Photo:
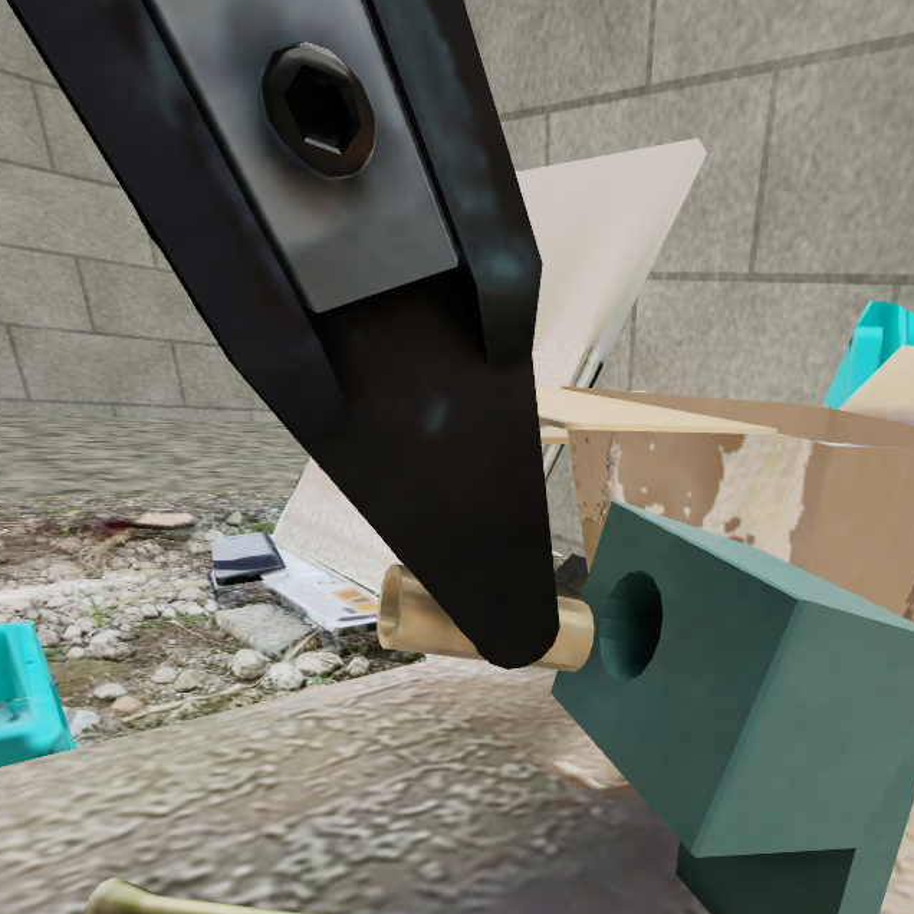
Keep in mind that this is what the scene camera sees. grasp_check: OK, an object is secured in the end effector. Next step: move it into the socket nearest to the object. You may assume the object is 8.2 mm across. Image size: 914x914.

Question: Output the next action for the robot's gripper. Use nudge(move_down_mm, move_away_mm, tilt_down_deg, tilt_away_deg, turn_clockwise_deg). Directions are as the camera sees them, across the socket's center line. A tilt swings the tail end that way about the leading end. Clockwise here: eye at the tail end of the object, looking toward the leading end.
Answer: nudge(-2.4, 0.6, -1, 1, 0)
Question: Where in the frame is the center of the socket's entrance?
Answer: (629,626)
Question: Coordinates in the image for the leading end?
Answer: (575,636)
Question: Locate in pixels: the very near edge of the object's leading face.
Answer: (593,640)
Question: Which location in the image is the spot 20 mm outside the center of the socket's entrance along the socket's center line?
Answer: (472,594)
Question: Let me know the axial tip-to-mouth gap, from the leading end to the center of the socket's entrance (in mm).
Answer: 7.5
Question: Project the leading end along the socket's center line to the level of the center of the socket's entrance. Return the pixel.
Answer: (628,646)
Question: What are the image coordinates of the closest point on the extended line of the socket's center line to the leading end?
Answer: (576,615)
